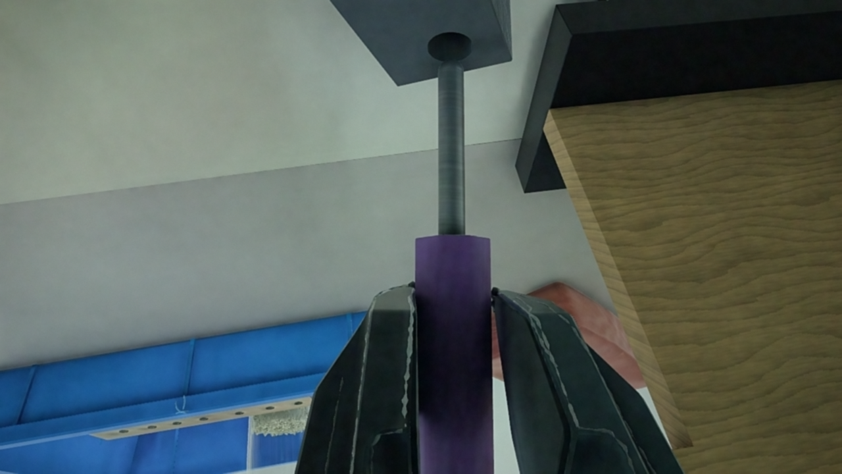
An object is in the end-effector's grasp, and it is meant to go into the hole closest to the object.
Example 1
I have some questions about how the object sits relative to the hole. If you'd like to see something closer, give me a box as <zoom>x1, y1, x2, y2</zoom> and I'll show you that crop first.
<zoom>350, 0, 540, 190</zoom>
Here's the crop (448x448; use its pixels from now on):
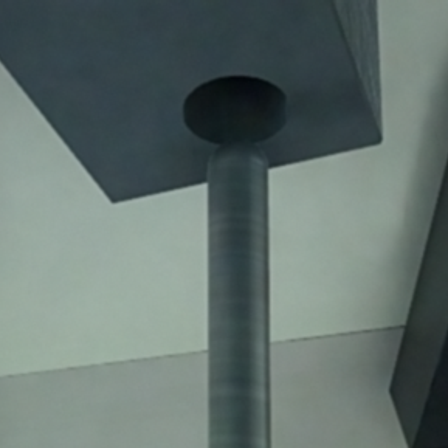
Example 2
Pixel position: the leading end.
(237, 142)
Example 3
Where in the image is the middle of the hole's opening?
(236, 112)
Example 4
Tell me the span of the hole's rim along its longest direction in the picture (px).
108 px
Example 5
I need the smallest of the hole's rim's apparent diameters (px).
70 px
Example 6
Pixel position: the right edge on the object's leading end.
(264, 141)
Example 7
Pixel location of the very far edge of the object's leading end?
(237, 155)
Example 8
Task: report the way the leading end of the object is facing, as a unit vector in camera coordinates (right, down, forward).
[0.00, -0.99, 0.14]
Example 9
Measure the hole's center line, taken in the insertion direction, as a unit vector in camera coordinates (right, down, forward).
[0.02, -0.96, 0.27]
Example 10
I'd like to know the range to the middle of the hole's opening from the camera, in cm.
12.0 cm
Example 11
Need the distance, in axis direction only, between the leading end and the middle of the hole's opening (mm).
3 mm
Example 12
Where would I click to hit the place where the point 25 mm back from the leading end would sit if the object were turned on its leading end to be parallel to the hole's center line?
(237, 375)
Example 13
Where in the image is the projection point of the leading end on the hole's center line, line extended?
(236, 140)
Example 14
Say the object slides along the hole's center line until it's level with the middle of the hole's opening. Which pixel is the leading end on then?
(237, 114)
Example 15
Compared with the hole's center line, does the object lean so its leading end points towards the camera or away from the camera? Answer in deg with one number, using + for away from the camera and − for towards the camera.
-8
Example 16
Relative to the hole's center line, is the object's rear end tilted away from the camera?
yes
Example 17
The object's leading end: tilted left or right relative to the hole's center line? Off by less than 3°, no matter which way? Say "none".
none
